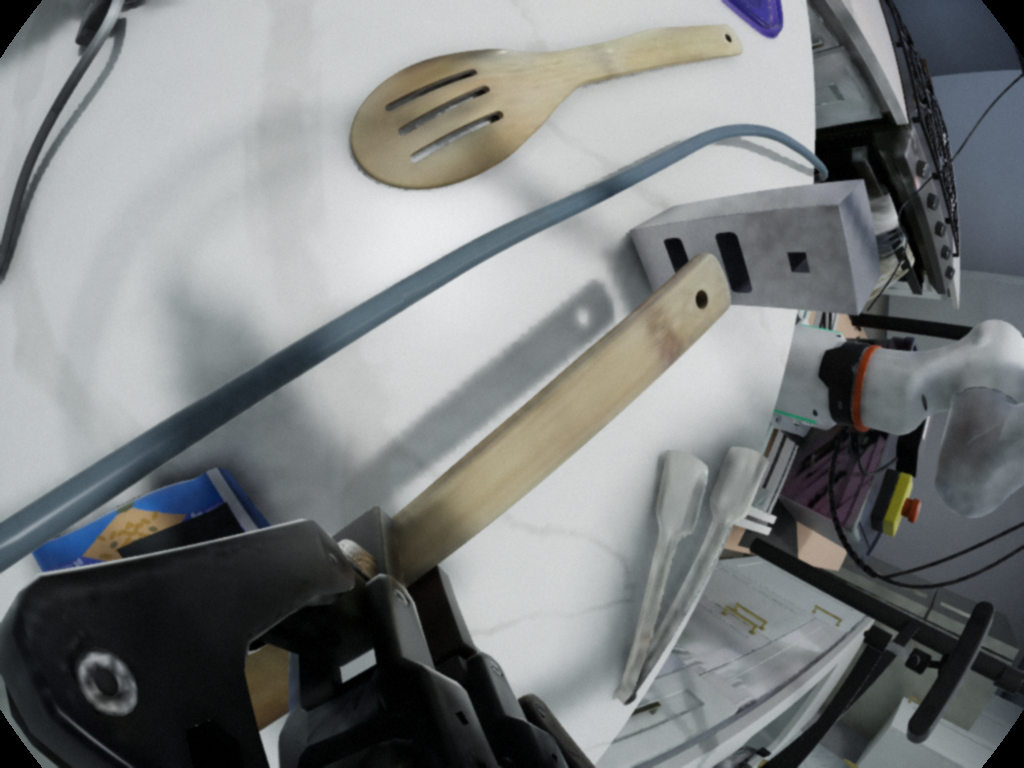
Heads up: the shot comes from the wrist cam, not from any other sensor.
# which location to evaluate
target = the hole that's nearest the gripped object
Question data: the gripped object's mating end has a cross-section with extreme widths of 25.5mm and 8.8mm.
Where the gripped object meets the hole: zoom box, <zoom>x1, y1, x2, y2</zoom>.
<zoom>590, 190, 820, 420</zoom>
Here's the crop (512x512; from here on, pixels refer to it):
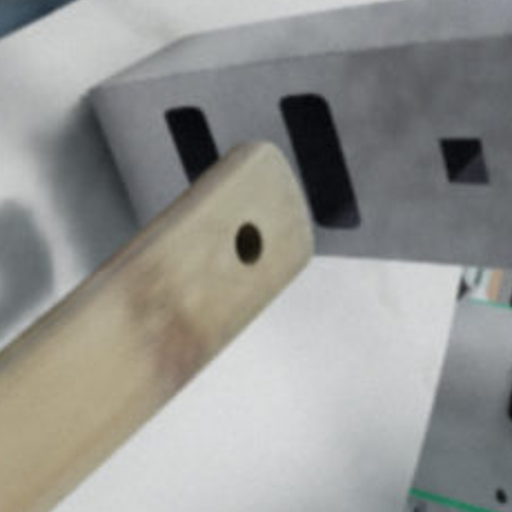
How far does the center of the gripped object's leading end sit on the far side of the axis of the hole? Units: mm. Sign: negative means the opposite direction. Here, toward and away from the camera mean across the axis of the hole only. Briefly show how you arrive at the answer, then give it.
Leading end at (286, 189), hole at (321, 163)
Gap along the axis ≈ 14.8 mm
Pushed straight in, it lands at (325, 158)
Its miss has a component of 5.8 px towards the camera
Scale that way ≈ 3.73 px/mm
Offset = 5.8 / 3.73 = 1.6 mm
So: -1.6
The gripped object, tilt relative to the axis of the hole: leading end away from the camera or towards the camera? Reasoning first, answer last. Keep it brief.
If it were straight, the gripped object would be seen about 43° from end-on
It's seen about 46° from end-on
Its tail end leans 46 - 43 = 3° away from the camera, so its leading end points towards the camera
So: Towards
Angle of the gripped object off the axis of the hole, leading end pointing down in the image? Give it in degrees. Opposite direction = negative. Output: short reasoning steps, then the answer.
Leading end at (286, 189)
50 mm back along its center line: (120, 343)
If it were straight, that would be at (114, 323)
The difference has a component of 19.4 px down in the image
At about 6.39 px/mm, that's 19.4 / 6.39 = 3.0 mm
Its tail end leans asin(3.0 / 50) = 3° that way, so its leading end points up in the image
So: -3
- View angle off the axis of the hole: 40 degrees
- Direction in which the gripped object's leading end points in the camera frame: [0.76, -0.61, 0.23]
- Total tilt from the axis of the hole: 4 degrees
